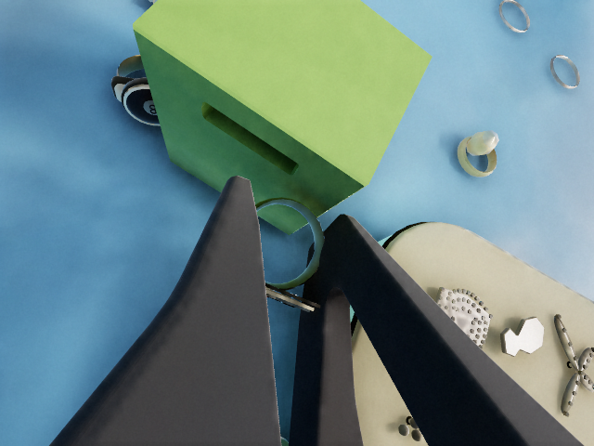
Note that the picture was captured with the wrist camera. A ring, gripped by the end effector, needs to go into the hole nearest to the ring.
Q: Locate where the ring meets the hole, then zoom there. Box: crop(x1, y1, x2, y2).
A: crop(160, 30, 460, 330)
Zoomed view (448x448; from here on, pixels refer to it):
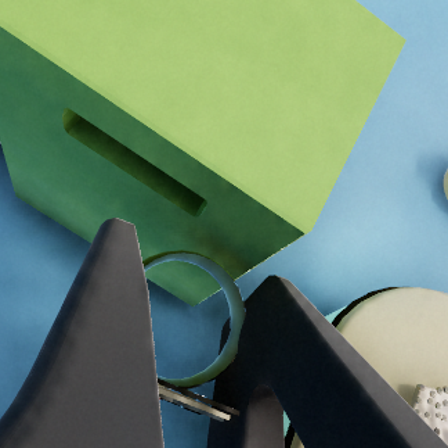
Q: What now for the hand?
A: Swing the ring's tail end 8 degrees to the left and 5 degrees nearer to the camera, pivoting on its leading end. Roll it 8 degrees anticlockwise, as seen from its tail end. Shift the ring 14.5 mm to the left and 9.2 mm nearer to the camera. Then push it straight in.
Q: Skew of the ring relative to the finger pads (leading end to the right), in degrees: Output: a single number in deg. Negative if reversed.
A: 8
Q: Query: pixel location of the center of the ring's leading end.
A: [205, 257]
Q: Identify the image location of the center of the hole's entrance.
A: [135, 166]
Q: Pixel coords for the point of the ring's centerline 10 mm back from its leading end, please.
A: [180, 319]
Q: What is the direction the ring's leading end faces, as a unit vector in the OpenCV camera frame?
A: [0.37, -0.91, 0.22]
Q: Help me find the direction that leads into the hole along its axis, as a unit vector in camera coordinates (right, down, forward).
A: [0.47, -0.82, 0.32]
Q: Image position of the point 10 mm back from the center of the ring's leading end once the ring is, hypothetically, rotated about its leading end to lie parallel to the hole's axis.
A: [172, 314]
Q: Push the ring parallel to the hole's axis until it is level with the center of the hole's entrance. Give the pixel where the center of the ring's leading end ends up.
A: [209, 250]
